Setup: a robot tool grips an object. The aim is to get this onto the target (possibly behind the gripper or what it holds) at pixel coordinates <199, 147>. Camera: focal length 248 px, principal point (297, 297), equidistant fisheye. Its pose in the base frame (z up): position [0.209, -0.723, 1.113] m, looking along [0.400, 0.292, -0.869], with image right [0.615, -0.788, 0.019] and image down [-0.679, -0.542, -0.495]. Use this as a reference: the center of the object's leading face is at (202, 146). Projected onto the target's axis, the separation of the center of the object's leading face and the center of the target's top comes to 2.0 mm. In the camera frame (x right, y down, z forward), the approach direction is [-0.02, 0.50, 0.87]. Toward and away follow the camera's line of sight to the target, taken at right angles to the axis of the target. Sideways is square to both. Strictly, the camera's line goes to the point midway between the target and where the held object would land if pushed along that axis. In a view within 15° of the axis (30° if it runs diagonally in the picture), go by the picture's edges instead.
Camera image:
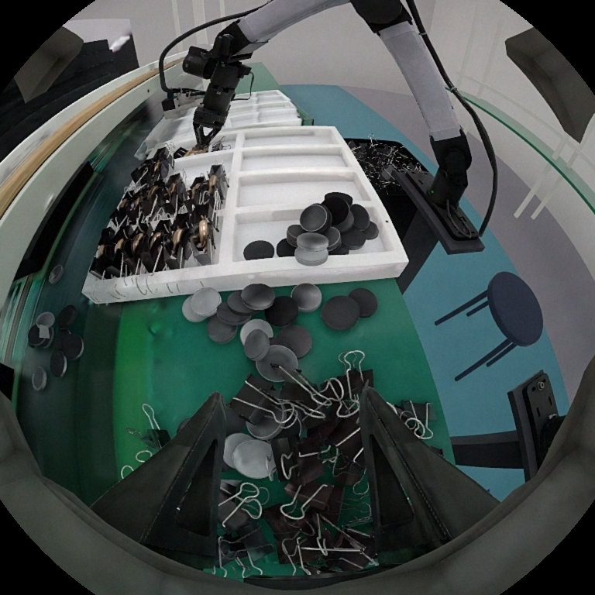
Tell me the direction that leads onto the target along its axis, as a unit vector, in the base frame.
[0.00, 0.00, -1.00]
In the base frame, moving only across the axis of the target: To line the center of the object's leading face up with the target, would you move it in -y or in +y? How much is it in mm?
Unclear from this view: probably between 7.0 mm +y and 24.0 mm +y. A closer look or another angle would help.
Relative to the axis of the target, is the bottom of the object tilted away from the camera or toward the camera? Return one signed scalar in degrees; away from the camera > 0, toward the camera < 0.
0
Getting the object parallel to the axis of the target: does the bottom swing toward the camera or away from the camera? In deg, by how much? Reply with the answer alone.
0°
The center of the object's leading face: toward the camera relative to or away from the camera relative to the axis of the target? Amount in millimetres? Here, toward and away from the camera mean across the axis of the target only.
Hard to tell from this view: probably between 10.0 mm toward and 17.0 mm away. I'd look again from closer, or from another side.
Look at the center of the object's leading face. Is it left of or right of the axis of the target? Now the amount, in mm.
Can't tell exactly from this view: somewhere between 2.0 mm right and 12.0 mm right. A closer look or another angle would help.
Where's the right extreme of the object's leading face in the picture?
(209, 144)
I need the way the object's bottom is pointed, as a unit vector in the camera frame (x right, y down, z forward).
[-0.02, 0.50, 0.87]
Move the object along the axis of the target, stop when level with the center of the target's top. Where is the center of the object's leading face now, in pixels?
(202, 147)
